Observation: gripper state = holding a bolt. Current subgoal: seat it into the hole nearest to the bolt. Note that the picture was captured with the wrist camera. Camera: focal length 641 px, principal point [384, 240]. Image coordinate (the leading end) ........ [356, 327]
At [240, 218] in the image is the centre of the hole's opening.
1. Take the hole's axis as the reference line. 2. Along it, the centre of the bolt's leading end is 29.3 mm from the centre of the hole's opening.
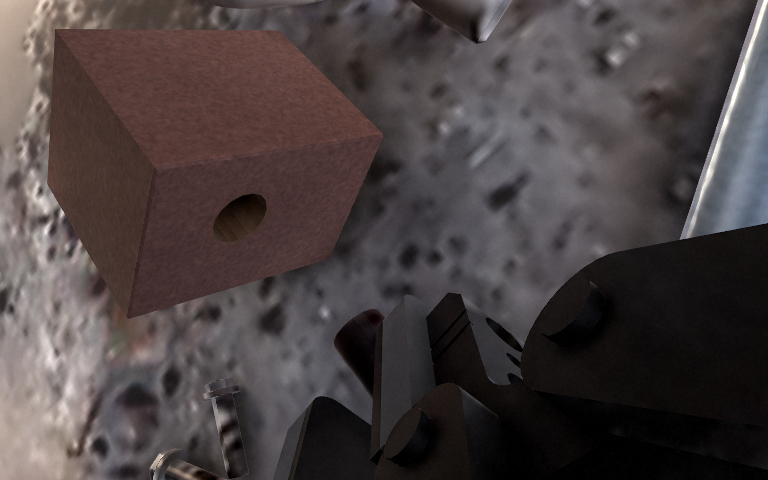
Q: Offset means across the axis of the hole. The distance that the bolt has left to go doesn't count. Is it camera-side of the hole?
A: No.
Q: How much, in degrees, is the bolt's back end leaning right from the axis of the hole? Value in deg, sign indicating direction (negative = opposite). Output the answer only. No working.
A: -1
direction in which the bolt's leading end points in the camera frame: [-0.59, -0.69, 0.42]
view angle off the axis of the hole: 55°
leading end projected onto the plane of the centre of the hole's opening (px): [267, 216]
